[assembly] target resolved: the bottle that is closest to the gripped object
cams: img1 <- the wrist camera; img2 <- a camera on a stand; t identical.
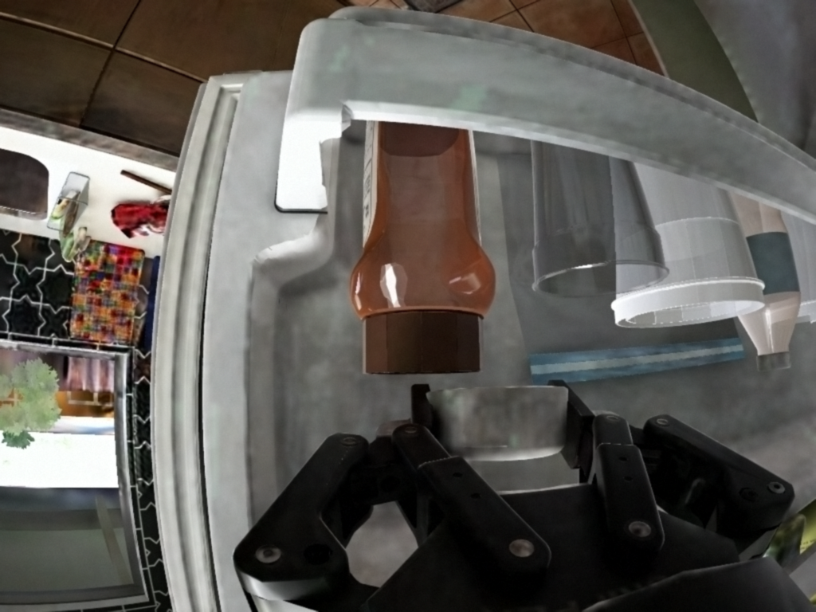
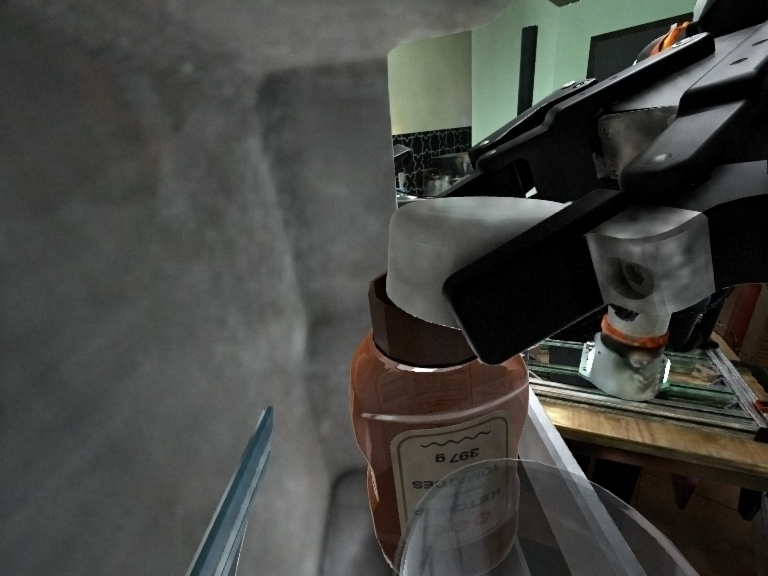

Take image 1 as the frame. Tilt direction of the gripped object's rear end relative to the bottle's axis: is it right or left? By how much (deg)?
1° left

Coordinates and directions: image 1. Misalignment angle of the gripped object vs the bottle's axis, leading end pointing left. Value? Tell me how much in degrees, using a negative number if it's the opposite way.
-1

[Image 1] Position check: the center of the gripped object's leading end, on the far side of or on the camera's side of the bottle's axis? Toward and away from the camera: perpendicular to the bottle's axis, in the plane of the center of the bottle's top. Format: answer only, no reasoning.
camera's side

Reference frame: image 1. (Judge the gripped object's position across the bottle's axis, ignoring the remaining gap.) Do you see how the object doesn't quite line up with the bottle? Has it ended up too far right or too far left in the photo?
It's ended up too far right.

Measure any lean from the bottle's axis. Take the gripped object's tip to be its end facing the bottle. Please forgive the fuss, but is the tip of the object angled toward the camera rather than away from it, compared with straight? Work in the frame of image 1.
No

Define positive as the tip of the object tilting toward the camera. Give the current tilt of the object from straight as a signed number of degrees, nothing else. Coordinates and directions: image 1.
-6

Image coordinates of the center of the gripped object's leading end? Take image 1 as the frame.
[497, 391]

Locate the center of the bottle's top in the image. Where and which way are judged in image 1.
[423, 373]

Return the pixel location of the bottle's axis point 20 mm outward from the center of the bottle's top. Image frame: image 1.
[423, 424]

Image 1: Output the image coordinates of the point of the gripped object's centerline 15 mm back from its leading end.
[497, 430]

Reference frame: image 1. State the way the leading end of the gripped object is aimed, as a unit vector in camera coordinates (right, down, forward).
[0.01, -0.96, 0.27]

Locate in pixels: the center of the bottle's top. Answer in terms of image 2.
[429, 282]

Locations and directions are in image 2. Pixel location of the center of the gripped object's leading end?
[477, 288]

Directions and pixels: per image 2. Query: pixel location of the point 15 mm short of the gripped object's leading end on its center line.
[482, 239]

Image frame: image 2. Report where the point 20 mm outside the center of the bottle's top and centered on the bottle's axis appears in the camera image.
[426, 230]

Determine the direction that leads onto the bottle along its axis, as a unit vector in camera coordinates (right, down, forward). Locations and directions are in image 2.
[0.11, 0.91, 0.40]

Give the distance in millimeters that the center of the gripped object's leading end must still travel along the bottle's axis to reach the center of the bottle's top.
7.8 mm

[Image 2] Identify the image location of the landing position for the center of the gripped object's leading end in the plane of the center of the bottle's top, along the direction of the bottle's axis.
[477, 312]

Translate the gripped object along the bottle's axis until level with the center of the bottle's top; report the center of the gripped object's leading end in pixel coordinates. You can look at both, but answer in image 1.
[496, 371]

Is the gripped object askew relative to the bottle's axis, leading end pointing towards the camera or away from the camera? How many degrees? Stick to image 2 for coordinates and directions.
3° towards
